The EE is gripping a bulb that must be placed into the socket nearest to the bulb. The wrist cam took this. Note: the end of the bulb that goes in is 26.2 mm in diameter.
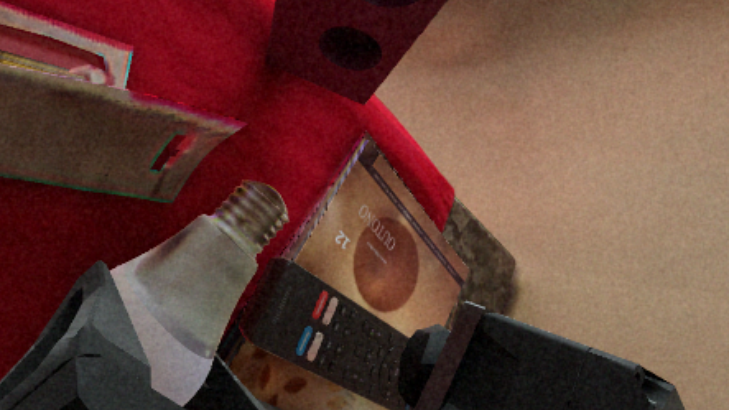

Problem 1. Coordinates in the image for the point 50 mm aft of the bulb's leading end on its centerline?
[195, 277]

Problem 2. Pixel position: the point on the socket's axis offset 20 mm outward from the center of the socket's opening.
[331, 82]

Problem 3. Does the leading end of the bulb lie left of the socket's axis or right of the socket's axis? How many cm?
Left, 0.01 cm

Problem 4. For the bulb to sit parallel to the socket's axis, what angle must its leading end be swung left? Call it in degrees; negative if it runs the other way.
14

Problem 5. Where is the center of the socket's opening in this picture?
[348, 49]

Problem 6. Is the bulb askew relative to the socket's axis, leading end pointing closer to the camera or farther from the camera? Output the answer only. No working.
Closer

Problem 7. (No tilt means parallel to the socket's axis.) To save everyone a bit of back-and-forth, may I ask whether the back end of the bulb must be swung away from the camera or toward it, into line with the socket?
Toward

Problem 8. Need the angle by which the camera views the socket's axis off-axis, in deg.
53 deg

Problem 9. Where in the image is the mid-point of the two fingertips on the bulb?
[141, 307]

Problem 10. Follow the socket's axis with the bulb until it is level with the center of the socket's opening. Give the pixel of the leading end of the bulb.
[348, 49]

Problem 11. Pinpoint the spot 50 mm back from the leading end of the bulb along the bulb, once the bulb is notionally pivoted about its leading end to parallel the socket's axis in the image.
[217, 297]

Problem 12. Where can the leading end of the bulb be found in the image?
[273, 190]

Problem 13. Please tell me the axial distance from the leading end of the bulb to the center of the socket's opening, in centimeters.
7.98 cm
